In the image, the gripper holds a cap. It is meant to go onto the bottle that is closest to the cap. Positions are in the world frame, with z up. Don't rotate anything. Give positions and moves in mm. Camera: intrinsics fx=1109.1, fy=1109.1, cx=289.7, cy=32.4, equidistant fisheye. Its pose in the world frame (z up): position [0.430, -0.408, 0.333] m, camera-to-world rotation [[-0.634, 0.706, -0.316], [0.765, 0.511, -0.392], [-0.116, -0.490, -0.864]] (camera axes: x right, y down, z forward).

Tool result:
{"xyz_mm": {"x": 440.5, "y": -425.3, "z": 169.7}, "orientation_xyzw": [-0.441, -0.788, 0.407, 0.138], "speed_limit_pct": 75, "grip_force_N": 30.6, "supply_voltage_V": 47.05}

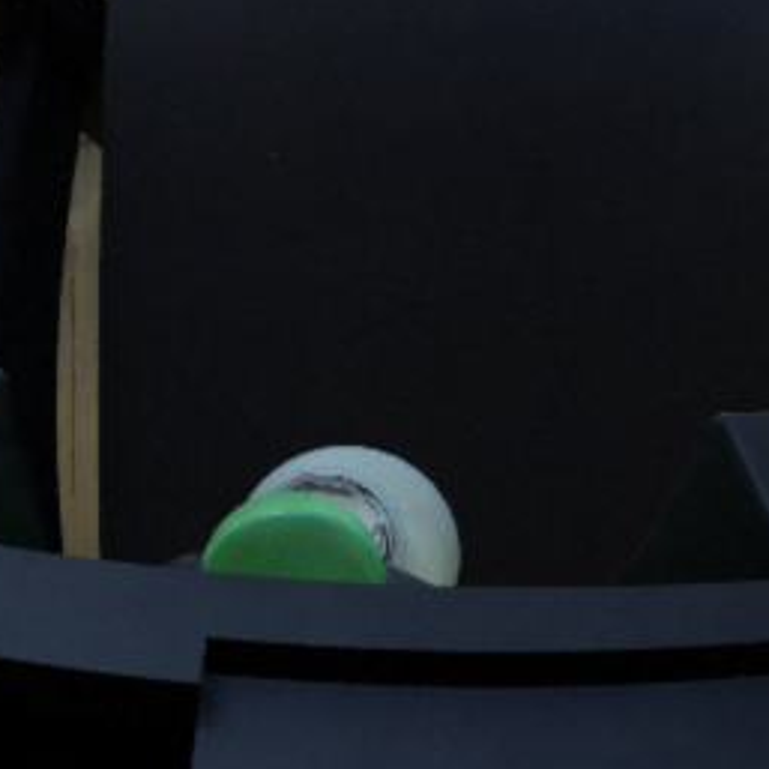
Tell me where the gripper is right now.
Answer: {"x": 440.5, "y": -425.3, "z": 169.7}
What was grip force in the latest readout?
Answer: 30.6 N
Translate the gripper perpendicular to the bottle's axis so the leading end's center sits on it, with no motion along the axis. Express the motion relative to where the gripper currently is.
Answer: {"x": -6.6, "y": -2.1, "z": 0.0}
